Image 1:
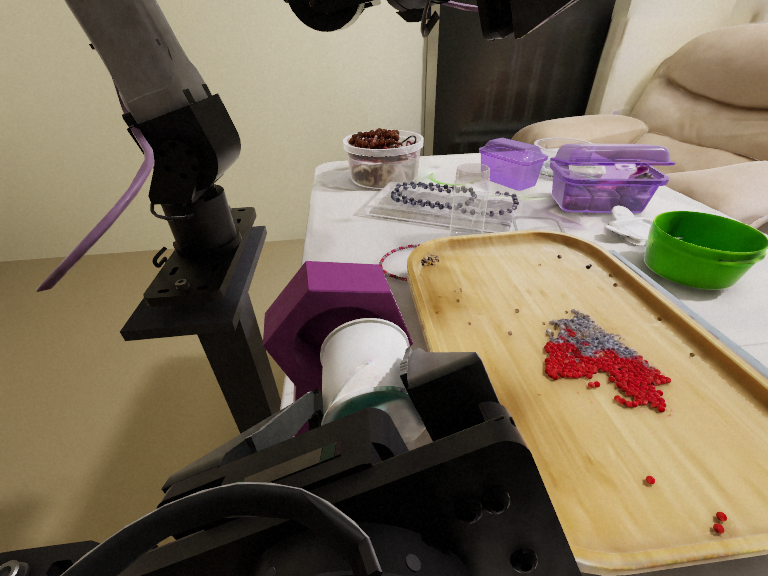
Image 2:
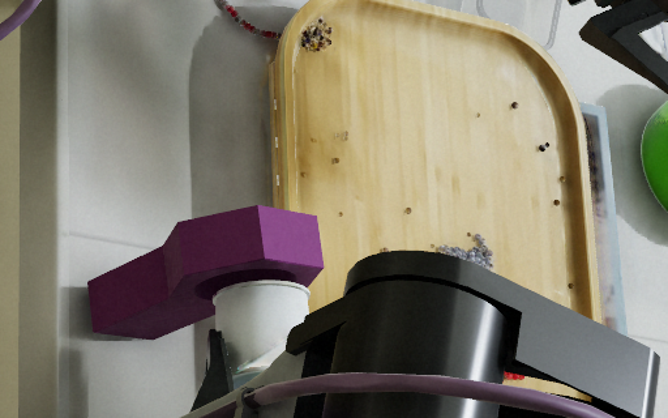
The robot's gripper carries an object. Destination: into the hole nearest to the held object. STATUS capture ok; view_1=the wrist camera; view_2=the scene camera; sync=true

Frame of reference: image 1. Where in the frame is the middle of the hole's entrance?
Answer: (342, 345)
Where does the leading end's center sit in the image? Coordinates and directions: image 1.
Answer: (365, 351)
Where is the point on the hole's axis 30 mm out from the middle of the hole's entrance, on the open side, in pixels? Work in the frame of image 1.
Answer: (350, 388)
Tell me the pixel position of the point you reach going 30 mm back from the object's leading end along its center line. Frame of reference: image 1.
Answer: (372, 396)
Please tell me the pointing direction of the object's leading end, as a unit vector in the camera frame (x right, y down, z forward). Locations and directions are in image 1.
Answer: [-0.15, -0.58, 0.80]
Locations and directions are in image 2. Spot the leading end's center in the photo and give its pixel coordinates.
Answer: (261, 295)
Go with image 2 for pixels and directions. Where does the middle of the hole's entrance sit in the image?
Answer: (245, 285)
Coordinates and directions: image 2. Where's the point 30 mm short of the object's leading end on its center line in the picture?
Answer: (264, 352)
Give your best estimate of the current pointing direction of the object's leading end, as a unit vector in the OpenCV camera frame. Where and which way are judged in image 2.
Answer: [-0.06, -0.94, 0.33]
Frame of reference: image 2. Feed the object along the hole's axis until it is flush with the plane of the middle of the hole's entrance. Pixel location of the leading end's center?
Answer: (260, 289)
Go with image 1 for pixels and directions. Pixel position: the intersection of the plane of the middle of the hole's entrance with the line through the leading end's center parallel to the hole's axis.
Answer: (364, 347)
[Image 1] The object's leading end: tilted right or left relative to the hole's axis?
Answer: right
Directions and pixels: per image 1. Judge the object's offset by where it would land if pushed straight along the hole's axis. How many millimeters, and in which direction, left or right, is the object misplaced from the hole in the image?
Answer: 11.2 mm, right
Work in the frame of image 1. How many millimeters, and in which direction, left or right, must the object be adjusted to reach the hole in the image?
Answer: 11.2 mm, left
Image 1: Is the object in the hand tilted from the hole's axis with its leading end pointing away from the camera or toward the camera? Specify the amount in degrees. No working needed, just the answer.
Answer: toward, 1°
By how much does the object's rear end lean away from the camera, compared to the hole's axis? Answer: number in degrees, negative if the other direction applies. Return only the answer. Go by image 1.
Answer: 1
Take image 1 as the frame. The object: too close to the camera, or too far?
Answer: Too far
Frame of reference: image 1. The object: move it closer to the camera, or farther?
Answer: Closer
